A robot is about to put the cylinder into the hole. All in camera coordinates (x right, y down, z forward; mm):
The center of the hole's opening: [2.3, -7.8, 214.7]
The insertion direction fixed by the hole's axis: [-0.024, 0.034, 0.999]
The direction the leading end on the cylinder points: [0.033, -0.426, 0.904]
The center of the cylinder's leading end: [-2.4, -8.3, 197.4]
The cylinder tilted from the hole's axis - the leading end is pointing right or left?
right
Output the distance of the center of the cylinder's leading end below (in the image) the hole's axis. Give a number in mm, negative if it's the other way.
0.0
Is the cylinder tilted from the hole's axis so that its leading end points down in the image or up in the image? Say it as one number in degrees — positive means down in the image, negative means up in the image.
-27
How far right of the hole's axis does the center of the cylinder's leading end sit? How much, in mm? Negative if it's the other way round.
-5.1
